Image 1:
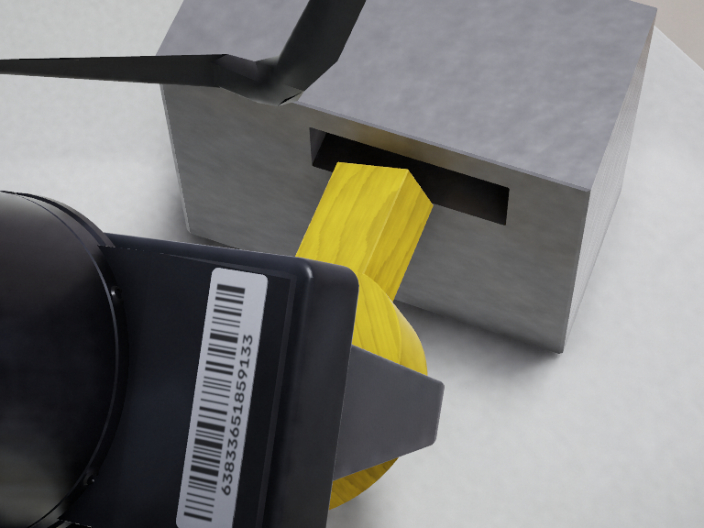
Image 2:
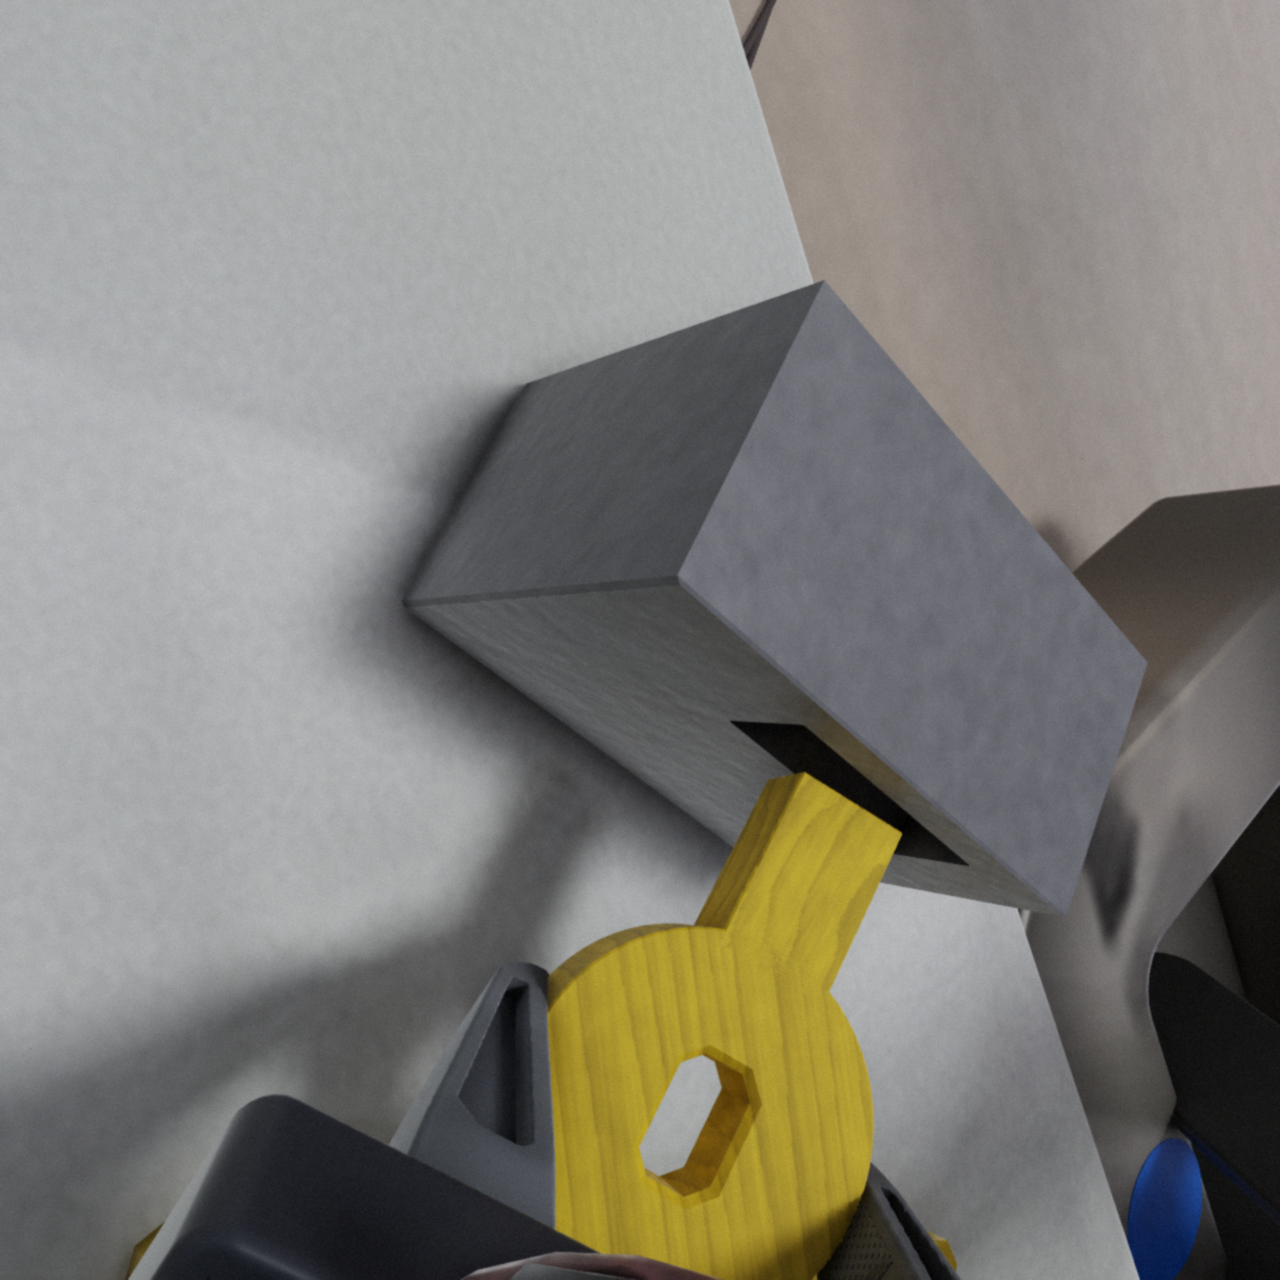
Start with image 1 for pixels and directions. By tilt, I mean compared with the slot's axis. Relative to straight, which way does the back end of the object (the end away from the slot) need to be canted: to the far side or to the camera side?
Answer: Camera side
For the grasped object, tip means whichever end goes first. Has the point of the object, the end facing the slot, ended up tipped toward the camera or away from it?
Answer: Toward the camera
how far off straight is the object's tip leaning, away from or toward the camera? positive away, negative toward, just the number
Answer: -4°
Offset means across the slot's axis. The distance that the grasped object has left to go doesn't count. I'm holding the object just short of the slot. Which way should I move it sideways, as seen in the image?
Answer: Right.
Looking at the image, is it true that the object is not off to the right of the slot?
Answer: Yes
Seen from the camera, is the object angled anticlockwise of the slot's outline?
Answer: Yes
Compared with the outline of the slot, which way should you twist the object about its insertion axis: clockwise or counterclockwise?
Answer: Twist it clockwise.
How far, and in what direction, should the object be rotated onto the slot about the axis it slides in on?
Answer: 24 degrees clockwise
